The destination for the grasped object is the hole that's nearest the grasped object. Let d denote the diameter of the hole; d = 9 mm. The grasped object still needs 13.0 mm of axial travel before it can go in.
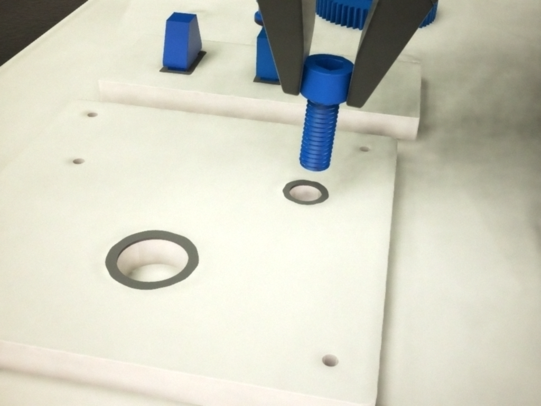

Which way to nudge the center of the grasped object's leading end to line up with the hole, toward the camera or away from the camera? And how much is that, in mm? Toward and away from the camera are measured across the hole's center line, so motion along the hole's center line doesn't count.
Away, 5.7 mm

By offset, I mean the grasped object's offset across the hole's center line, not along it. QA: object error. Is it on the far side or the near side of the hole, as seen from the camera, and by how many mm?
Near side, 5.7 mm

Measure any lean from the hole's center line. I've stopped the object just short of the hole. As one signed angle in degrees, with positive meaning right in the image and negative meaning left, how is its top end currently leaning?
3°

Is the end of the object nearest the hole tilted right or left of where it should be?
left

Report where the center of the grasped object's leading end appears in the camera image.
(314, 163)

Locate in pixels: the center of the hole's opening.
(305, 192)

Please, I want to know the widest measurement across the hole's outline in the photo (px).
32 px

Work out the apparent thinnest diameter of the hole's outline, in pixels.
18 px

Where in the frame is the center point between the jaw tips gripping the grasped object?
(319, 95)

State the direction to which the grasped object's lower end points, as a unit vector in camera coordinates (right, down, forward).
[-0.09, 0.82, 0.56]

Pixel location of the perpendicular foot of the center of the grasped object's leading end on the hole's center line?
(308, 151)

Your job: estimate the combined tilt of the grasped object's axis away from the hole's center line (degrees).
3°
